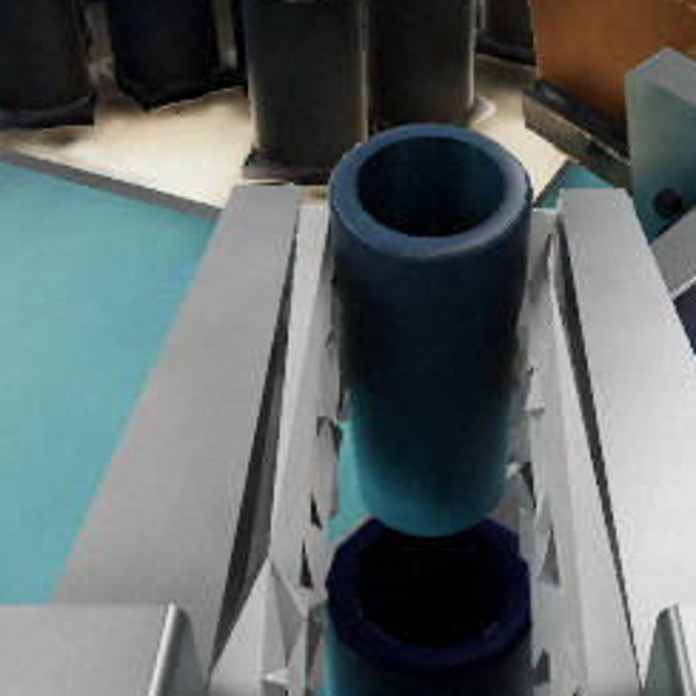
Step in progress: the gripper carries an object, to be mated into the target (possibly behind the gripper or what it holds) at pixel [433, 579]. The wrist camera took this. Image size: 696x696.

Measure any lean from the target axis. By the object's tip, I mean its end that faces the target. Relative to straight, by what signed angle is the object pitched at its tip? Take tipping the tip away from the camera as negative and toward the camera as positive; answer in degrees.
-11°
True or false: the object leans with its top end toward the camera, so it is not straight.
True
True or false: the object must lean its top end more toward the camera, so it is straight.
False
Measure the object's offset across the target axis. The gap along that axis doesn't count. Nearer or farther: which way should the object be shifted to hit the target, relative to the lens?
Nearer
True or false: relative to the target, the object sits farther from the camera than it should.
True
